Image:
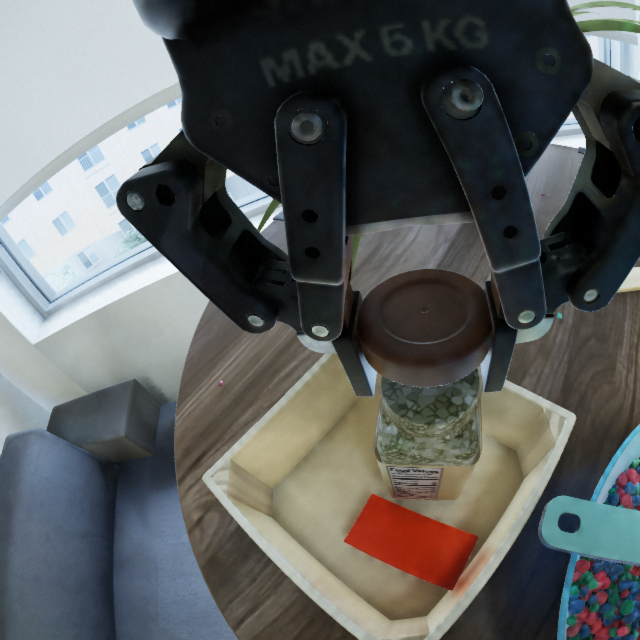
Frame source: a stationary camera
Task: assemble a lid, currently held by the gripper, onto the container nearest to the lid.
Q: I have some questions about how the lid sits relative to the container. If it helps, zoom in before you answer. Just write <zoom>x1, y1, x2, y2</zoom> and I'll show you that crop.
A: <zoom>320, 230, 580, 490</zoom>
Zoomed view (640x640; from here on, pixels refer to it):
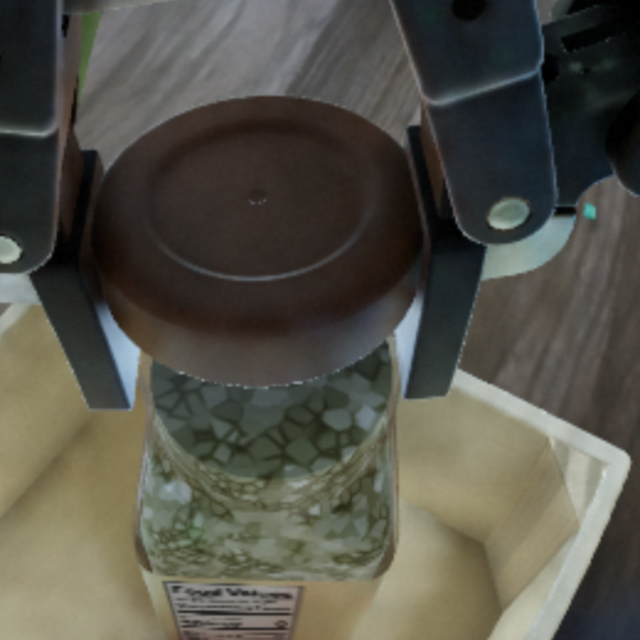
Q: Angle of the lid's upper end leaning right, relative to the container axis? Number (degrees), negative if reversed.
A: 0
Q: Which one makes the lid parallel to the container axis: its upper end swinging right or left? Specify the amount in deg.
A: 0°
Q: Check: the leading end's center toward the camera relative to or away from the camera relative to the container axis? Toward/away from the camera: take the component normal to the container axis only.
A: Away
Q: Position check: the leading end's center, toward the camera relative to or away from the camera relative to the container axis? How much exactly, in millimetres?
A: Away, 12.3 mm
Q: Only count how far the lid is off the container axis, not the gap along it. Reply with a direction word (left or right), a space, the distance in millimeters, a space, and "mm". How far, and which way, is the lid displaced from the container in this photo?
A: left 1.2 mm
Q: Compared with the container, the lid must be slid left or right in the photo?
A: Right
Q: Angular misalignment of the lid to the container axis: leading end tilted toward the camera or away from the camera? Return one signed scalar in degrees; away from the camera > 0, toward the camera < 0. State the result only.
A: -4
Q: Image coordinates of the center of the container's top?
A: (272, 363)
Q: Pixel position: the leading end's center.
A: (260, 254)
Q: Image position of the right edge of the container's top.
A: (404, 357)
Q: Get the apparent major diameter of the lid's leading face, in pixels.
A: 321 px
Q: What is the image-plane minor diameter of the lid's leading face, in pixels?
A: 238 px
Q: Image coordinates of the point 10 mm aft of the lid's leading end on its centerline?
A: (257, 201)
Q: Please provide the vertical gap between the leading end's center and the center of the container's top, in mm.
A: 8.4 mm
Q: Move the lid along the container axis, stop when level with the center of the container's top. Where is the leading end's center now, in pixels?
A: (262, 291)
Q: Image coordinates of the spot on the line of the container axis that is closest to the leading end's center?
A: (271, 328)
